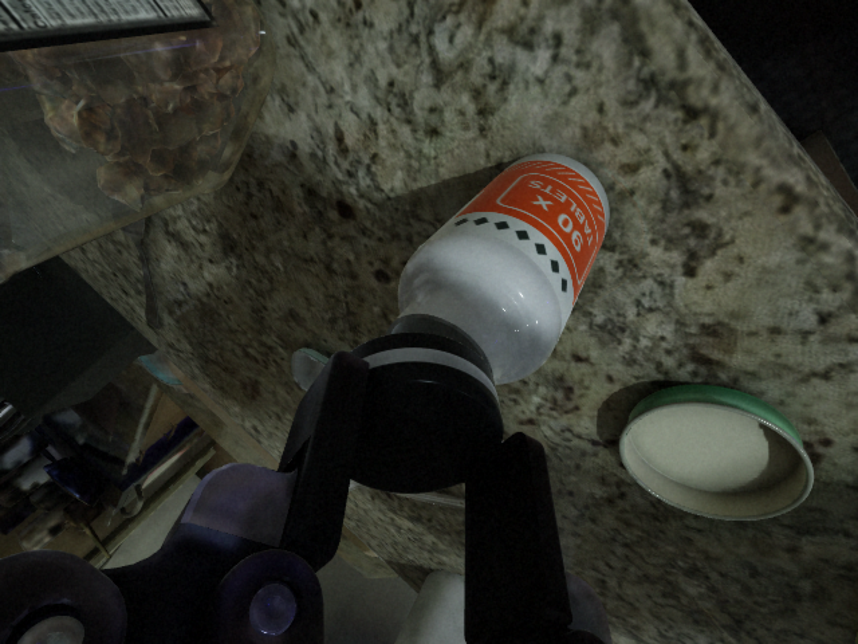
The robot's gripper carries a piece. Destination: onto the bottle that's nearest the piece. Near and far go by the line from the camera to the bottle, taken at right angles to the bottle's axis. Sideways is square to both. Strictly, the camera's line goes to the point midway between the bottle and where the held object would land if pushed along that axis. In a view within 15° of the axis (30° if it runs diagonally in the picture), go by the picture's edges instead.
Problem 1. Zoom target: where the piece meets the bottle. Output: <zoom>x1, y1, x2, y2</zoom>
<zoom>290, 230, 530, 470</zoom>
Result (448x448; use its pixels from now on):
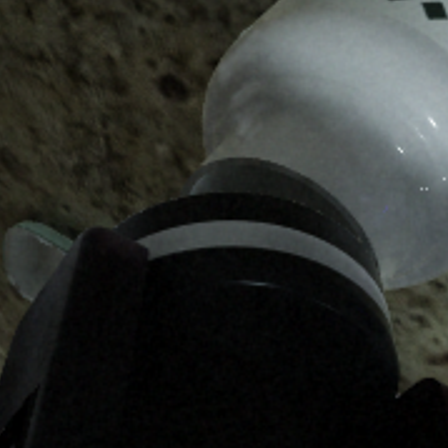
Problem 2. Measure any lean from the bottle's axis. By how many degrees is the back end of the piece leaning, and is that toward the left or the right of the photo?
26.1°, toward the right.
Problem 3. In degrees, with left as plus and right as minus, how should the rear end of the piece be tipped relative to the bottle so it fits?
+26.1°
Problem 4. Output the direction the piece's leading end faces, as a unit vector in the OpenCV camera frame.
[-0.04, -0.60, 0.80]
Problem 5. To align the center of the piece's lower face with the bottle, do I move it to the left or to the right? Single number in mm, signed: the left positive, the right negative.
-0.3
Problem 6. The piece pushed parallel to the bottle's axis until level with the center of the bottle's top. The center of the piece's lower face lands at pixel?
x=272, y=251
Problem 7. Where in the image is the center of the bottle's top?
x=274, y=252
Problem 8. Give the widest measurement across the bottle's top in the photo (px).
229
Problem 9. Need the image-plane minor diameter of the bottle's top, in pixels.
148
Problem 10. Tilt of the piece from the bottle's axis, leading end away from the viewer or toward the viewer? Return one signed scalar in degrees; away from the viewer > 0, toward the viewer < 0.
15.2
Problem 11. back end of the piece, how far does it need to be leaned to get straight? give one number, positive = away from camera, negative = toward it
+15.2°
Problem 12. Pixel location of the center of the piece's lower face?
x=228, y=311
